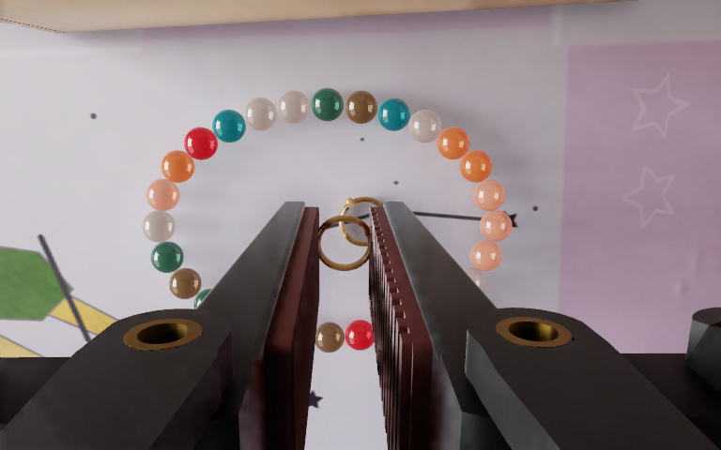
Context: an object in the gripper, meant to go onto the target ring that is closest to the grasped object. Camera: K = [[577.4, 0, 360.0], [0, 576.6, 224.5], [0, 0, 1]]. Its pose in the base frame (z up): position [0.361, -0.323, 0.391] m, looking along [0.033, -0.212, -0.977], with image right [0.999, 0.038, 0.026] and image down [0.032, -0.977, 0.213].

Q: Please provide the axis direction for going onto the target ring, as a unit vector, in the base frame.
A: [0.00, 0.00, -1.00]

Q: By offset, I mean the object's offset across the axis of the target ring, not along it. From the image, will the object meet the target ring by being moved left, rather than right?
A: No

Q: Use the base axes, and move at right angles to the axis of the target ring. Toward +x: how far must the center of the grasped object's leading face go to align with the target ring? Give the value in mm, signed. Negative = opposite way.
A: 4

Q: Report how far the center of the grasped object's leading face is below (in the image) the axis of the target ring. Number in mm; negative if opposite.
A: 0

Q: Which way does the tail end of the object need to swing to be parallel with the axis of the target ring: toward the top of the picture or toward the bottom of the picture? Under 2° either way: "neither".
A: Up
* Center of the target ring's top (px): [363, 221]
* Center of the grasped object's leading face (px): [345, 240]
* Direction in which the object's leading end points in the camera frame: [-0.03, -0.33, 0.94]

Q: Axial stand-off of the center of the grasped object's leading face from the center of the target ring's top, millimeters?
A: Can't tell exactly when looking along the axis: probably 10 to 25 mm. A look from the side would help.
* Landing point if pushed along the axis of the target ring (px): [345, 223]
